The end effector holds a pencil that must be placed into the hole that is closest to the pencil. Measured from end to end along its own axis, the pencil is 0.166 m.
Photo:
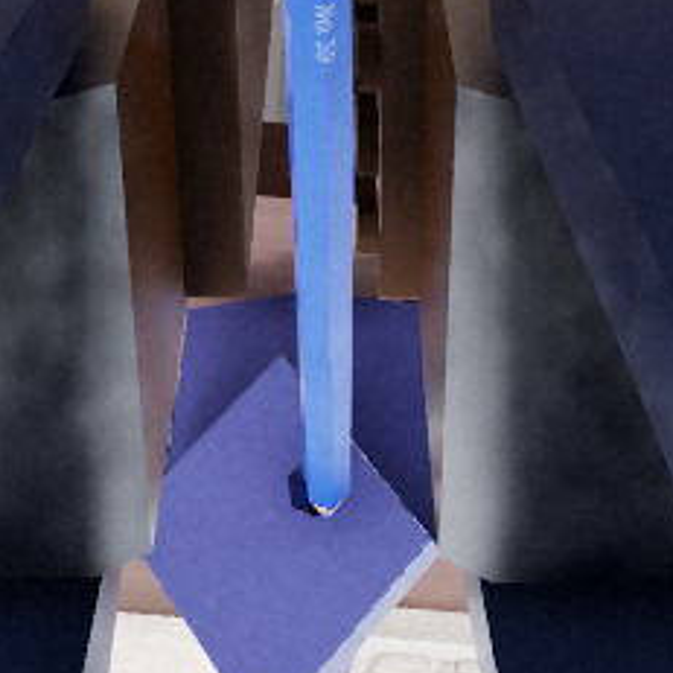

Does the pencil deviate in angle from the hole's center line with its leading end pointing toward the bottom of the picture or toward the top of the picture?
down
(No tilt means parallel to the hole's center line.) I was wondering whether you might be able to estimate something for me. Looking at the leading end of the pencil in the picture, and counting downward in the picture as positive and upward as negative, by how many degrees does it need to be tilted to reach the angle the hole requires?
-15.3°
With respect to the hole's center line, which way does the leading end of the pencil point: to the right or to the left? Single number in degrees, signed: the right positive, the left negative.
-7.5
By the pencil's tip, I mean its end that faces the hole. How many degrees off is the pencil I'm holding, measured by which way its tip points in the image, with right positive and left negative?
-7.5°
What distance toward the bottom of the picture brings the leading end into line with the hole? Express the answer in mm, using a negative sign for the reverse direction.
-4.1
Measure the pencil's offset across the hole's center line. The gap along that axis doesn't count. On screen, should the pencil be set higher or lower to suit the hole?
higher
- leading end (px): (327, 515)
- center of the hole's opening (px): (311, 486)
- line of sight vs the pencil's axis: 19.7 deg
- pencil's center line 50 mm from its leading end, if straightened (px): (273, 479)
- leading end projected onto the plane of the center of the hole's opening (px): (328, 515)
